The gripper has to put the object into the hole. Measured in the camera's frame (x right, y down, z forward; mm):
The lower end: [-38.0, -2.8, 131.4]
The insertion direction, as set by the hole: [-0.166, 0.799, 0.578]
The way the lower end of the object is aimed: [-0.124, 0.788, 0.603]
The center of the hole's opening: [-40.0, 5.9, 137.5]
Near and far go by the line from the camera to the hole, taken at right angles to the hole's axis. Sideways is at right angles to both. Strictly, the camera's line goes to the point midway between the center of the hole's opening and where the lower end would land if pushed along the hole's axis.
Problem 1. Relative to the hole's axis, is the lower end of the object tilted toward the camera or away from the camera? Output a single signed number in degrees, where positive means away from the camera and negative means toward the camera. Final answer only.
+1

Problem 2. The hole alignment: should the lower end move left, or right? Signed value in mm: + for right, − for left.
-0.2

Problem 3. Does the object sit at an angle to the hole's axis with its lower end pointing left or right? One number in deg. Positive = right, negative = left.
+3
